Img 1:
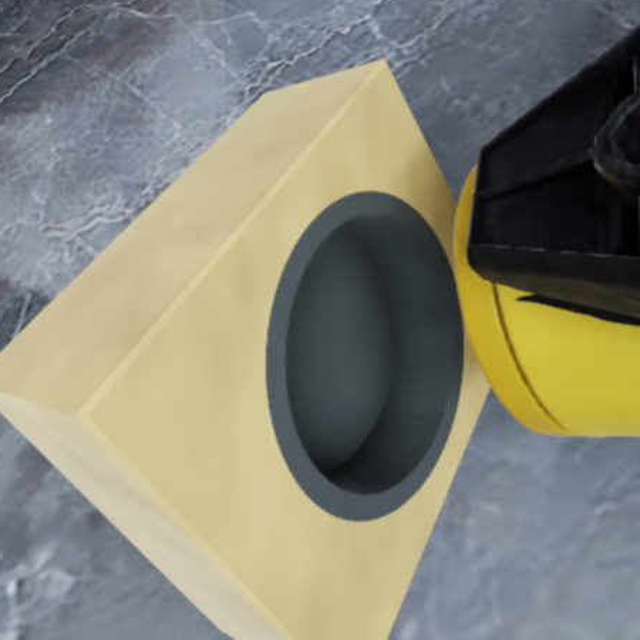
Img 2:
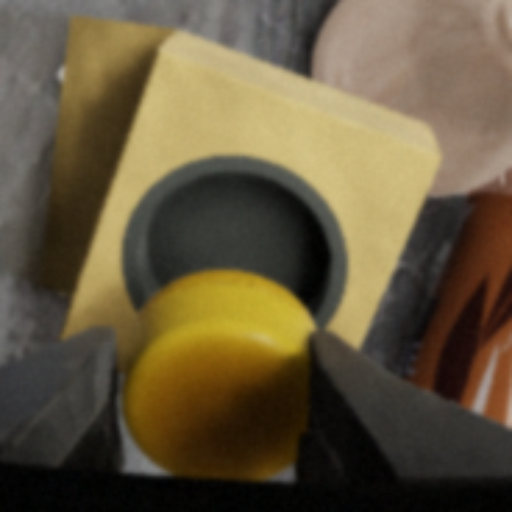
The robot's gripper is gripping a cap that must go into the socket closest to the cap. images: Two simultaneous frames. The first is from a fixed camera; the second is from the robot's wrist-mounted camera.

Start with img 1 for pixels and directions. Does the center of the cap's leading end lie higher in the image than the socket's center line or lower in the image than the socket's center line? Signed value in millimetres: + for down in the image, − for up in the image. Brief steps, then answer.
Leading end at [530, 287], socket at [381, 348]
Gap along the axis ≈ 17.5 mm
Pushed straight in, it lands at [398, 285]
Its miss has a component of 64.2 px up in the image
Scale that way ≈ 8.1 px/mm
Offset = 64.2 / 8.1 = 7.9 mm
Answer: -7.9
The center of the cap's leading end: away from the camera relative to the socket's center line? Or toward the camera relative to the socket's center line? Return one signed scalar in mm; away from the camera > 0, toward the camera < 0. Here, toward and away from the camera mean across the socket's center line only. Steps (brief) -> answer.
Img 1: leading end at [530, 287], socket at [381, 348]
Img 2: leading end at [224, 354], socket at [233, 265]
Let g be the gap along the axis, d the offset away from img 1's camera, and s the offset downward in img 1
s ≈ -7.9 mm
In img 1 it looks 15.6 mm out along the axis: 0.8 g + 0.6 d + 0.04 s = 15.6
In img 2 it looks 2.0 mm across the axis (right is positive): -0.81 d - 0.58 s = 2.0
Solving: g = 17.5 mm, d = 3.2 mm
Answer: 3.2
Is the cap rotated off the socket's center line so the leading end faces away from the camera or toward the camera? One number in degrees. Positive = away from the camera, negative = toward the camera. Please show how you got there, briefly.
If it were straight, the cap would be seen about 65° from end-on
It's seen about 64° from end-on
Its rear end leans 65 - 64 = 1° toward the camera, so its leading end points away from the camera
Answer: 1
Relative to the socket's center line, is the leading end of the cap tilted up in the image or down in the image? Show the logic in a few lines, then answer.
Leading end at [530, 287]
10 mm back along its center line: [625, 274]
If it were straight, that would be at [628, 288]
The difference has a component of 14.3 px up in the image
At about 10.22 px/mm, that's 14.3 / 10.22 = 1.4 mm
Its rear end leans asin(1.4 / 10) = 8° that way, so its leading end points down in the image
Answer: down
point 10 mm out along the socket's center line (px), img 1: [453, 355]
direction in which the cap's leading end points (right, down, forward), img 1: [-0.69, 0.24, 0.69]
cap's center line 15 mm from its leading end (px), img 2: [222, 407]
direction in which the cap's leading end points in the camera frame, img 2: [-0.03, -0.32, 0.95]
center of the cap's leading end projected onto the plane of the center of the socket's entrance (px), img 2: [233, 311]
